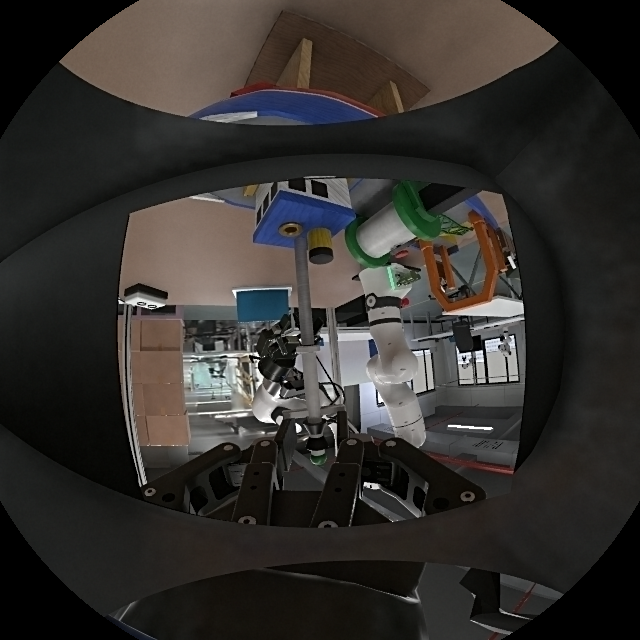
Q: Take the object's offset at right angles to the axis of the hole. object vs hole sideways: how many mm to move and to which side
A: 6 mm, left
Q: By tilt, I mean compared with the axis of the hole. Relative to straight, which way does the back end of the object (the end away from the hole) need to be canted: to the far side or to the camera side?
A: Camera side
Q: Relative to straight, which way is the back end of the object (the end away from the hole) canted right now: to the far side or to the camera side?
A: Far side
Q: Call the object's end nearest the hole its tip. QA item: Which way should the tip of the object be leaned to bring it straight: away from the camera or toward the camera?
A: The tip should be leaned 6° away from the camera.
